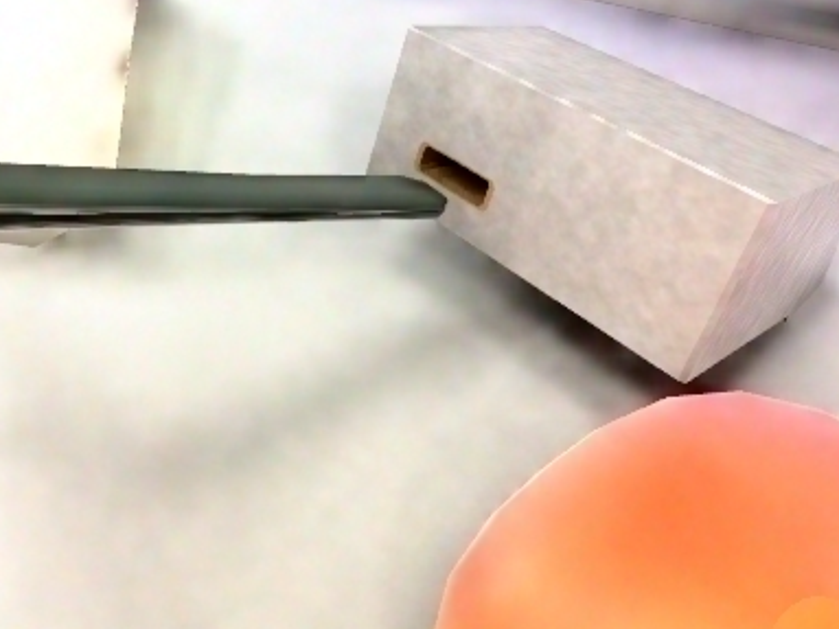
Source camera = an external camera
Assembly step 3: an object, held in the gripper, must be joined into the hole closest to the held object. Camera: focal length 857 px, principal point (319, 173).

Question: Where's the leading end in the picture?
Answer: (433, 196)
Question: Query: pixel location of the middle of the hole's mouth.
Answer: (452, 175)
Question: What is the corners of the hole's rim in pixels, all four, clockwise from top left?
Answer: (425, 143), (490, 181), (481, 208), (417, 169)
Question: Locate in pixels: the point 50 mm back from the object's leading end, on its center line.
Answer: (58, 192)
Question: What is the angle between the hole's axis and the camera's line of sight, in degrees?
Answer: 38 deg
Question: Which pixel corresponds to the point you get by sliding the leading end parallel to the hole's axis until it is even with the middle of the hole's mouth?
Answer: (447, 193)
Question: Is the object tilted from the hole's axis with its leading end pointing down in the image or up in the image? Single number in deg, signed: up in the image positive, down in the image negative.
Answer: -10
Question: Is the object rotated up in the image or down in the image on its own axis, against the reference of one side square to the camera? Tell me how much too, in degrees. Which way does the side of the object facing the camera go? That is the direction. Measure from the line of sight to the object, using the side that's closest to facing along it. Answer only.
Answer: Down, 25 deg
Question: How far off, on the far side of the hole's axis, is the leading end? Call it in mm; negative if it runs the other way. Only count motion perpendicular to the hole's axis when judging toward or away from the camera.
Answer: 2
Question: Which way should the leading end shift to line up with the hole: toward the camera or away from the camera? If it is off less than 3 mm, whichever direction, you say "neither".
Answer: neither
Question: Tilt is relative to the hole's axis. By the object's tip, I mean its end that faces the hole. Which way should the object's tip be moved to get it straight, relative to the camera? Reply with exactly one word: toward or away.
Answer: away
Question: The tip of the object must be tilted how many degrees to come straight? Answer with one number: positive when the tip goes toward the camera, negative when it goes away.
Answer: -12°
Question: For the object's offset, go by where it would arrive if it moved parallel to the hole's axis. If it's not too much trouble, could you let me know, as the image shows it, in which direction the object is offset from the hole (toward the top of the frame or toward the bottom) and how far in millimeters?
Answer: Toward the bottom of the frame, 2 mm
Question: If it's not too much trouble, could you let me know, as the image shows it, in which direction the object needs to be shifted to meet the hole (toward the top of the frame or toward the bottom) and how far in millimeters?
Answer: Toward the top of the frame, 2 mm
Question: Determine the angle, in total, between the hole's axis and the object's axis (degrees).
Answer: 15 deg
